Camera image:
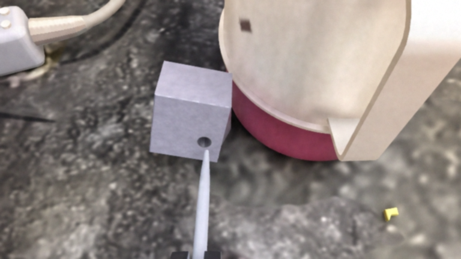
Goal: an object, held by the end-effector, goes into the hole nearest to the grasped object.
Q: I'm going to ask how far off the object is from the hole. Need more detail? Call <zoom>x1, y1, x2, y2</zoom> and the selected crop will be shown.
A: <zoom>160, 110, 260, 210</zoom>
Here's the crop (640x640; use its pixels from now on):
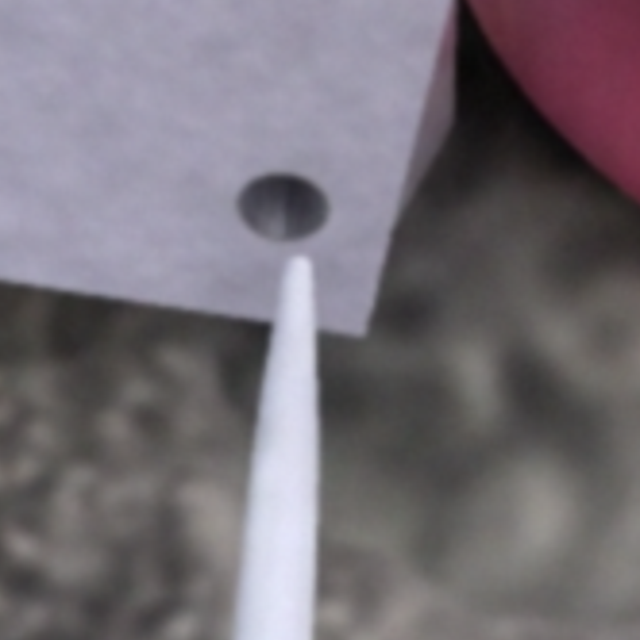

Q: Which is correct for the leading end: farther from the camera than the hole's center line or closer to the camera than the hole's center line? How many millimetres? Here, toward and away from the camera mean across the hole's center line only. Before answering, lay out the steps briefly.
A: Leading end at [298, 266], hole at [283, 207]
Gap along the axis ≈ 10.3 mm
Pushed straight in, it lands at [305, 186]
Its miss has a component of 22.5 px closer to the camera
Scale that way ≈ 8.12 px/mm
Offset = 22.5 / 8.12 = 2.8 mm
Final answer: closer, 2.8 mm

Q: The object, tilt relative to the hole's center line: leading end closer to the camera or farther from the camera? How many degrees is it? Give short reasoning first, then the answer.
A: If it were straight, the object would be seen about 44° from end-on
It's seen about 46° from end-on
Its back end leans 46 - 44 = 2° farther from the camera, so its leading end points closer to the camera
Final answer: closer, 2°

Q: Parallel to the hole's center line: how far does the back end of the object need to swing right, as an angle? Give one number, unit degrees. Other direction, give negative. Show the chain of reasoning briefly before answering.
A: Leading end at [298, 266]
30 mm back along its center line: [279, 542]
If it were straight, that would be at [272, 534]
The difference has a component of 7.0 px right
At about 12.93 px/mm, that's 7.0 / 12.93 = 0.5 mm
Its back end leans asin(0.5 / 30) = 1° that way, so its leading end points left
Final answer: -1
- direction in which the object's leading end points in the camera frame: [0.00, -0.68, 0.73]
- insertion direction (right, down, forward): [0.02, -0.65, 0.76]
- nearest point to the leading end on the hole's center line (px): [275, 286]
